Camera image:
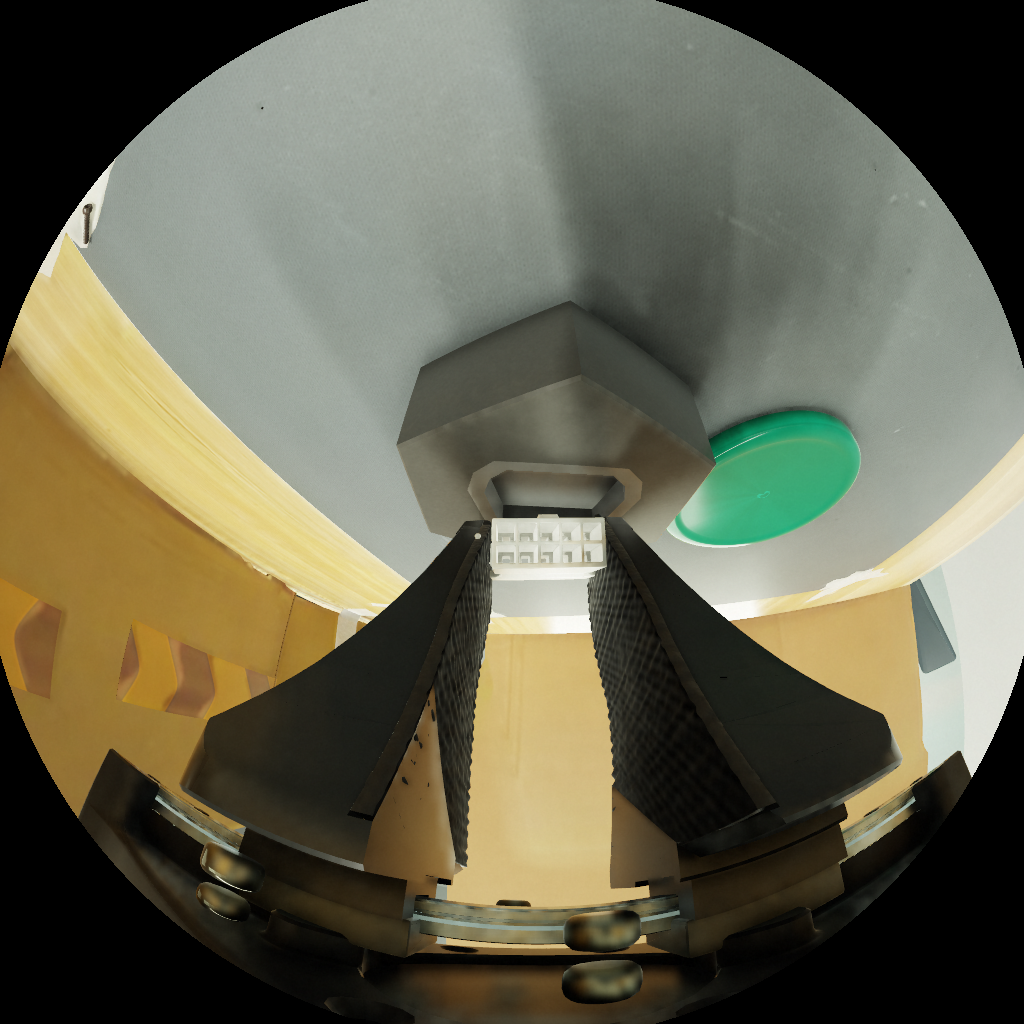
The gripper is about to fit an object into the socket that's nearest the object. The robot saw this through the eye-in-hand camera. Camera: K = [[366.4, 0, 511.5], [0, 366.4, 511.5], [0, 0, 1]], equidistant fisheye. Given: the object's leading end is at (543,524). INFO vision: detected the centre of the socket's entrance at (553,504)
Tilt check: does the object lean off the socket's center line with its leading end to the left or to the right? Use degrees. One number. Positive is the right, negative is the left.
-1
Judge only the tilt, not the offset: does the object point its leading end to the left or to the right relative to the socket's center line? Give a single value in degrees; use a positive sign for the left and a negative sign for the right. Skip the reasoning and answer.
1
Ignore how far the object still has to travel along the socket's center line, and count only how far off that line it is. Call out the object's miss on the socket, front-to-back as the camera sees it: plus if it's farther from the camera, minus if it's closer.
-5.9 mm
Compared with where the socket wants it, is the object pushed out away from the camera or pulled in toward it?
Pulled in
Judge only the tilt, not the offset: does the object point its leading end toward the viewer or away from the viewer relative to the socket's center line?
toward
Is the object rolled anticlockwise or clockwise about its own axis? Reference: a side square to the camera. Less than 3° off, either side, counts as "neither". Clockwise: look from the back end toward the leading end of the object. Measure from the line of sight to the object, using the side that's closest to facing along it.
clockwise
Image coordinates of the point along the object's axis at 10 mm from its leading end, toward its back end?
(544,569)
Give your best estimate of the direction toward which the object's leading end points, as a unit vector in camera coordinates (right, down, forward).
[-0.01, -0.97, 0.24]
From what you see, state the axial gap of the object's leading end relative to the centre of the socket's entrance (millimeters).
8.8 mm
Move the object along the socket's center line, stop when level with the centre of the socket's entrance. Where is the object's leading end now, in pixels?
(543,491)
